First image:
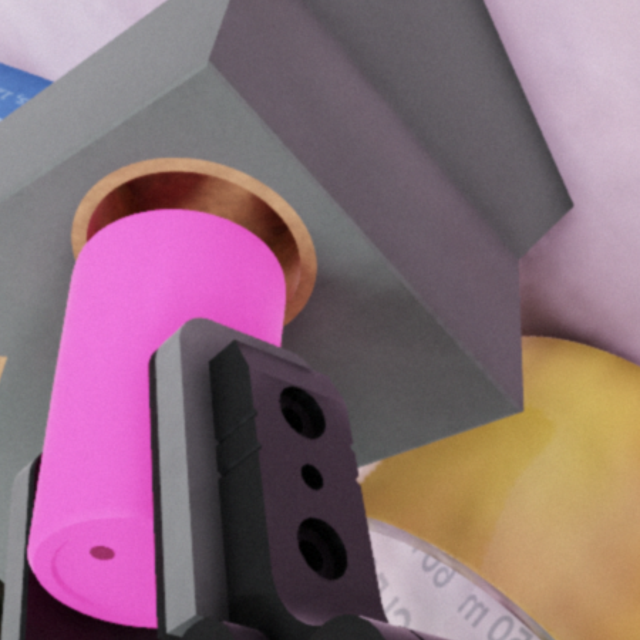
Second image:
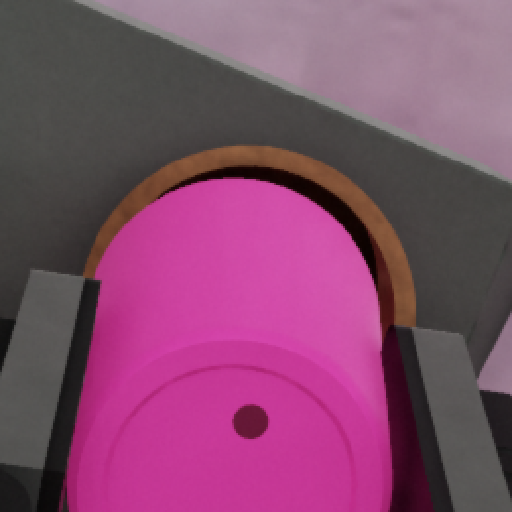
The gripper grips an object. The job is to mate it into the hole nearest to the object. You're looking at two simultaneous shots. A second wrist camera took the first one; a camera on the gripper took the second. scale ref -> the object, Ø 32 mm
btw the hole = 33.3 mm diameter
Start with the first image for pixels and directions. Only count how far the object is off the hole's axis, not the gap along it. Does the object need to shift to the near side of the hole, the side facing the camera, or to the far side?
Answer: near
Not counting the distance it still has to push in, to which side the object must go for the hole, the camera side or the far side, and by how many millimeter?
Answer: To the camera side, 1.6 mm.
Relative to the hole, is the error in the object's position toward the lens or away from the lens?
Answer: Away from the lens
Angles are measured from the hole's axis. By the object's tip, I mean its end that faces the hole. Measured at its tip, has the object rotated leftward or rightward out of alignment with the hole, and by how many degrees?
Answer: Leftward, 8°
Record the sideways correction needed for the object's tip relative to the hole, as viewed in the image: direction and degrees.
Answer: Right, 8°
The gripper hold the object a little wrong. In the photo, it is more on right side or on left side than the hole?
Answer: Left side
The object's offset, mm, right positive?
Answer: -0.6 mm
